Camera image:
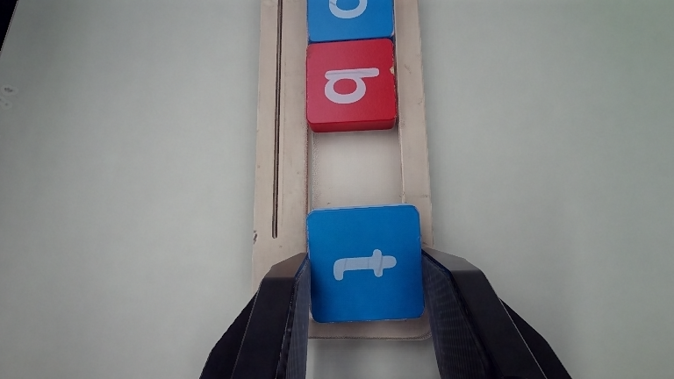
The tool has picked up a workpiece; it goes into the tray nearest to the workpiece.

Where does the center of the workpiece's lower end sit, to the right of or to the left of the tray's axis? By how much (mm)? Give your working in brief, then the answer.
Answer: Bottom at (363, 257), tray at (355, 215)
Gap along the axis ≈ 10.8 mm
Pushed straight in, it lands at (364, 257)
Its miss has a component of 9.0 px to the right
Scale that way ≈ 2.93 px/mm
Offset = 9.0 / 2.93 = 3.1 mm
Answer: right, 3.1 mm

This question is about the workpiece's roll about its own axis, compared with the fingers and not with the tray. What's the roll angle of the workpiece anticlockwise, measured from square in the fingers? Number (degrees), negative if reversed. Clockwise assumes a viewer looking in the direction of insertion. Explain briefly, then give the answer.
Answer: Across its bottom, its midline runs from (312, 260) to (416, 254)
Square in the fingers, that would run from (311, 258) to (416, 256)
So it's rolled about 2° anticlockwise
Answer: 2

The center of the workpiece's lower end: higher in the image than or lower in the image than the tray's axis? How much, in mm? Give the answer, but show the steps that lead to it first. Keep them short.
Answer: Bottom at (363, 257), tray at (355, 215)
Gap along the axis ≈ 10.8 mm
Pushed straight in, it lands at (364, 257)
Its miss has a component of 41.9 px toward the bottom of the picture
Scale that way ≈ 2.94 px/mm
Offset = 41.9 / 2.94 = 14.3 mm
Answer: lower, 14.3 mm

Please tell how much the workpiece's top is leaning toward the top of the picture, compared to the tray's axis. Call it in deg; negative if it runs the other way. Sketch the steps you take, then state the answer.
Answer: Bottom at (363, 257)
10 mm back along its center line: (365, 265)
If it were straight, that would be at (362, 257)
The difference has a component of 7.7 px toward the bottom of the picture
At about 3.65 px/mm, that's 7.7 / 3.65 = 2.1 mm
Its top leans asin(2.1 / 10) = 12° that way, so its bottom points toward the top of the picture
Answer: -12

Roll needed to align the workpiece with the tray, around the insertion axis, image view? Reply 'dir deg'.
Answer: cw 2

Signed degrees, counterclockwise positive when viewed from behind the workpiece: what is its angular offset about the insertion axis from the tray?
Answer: +2

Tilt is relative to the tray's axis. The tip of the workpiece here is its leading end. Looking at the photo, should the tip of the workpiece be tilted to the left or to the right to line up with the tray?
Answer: To the right.

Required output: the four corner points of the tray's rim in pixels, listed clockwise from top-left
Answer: (307, 125), (399, 121), (409, 319), (306, 318)

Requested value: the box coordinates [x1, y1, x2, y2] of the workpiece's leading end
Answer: [308, 202, 419, 311]

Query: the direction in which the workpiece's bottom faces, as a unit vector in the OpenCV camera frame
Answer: [0.03, -0.02, 1.00]

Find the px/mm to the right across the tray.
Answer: 2.9

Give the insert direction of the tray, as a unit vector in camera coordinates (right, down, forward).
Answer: [0.10, 0.19, 0.98]
